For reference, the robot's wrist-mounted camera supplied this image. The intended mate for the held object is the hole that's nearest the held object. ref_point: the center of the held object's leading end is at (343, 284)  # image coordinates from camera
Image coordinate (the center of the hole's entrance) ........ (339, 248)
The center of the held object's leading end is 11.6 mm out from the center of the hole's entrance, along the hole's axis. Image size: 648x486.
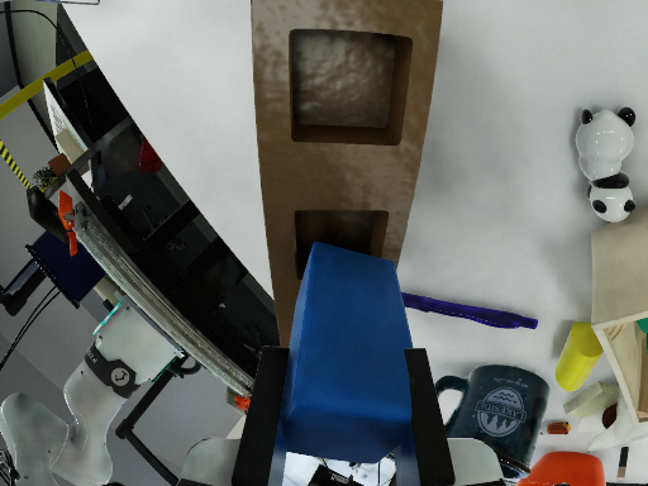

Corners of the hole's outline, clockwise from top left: (292, 210), (389, 209), (376, 278), (295, 280)
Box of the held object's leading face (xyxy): [294, 240, 396, 319]
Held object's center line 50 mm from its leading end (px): (344, 406)
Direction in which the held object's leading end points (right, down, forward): [0.04, -0.52, 0.85]
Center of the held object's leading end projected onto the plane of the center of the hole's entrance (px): (340, 262)
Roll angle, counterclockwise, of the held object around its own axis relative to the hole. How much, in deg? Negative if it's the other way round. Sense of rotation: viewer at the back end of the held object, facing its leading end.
-14
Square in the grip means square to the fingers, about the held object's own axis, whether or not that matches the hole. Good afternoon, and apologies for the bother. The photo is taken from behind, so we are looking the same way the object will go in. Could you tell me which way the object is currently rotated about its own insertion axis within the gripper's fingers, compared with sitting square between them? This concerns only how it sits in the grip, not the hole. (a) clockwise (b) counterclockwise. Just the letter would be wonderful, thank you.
a
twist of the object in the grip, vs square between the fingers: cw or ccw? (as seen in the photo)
cw
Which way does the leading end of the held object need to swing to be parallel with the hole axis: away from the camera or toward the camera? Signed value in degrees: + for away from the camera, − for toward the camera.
-8
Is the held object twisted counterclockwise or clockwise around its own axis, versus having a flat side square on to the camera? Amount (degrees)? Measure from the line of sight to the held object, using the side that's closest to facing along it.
Clockwise, 18 degrees
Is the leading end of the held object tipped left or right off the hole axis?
Right
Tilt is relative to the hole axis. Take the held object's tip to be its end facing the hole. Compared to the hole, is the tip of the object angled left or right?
Right.
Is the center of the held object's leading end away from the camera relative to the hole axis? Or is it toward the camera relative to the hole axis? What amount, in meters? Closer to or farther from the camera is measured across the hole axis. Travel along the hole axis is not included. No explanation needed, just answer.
Away, 0.0075 m
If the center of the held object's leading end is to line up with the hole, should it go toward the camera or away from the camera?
Toward
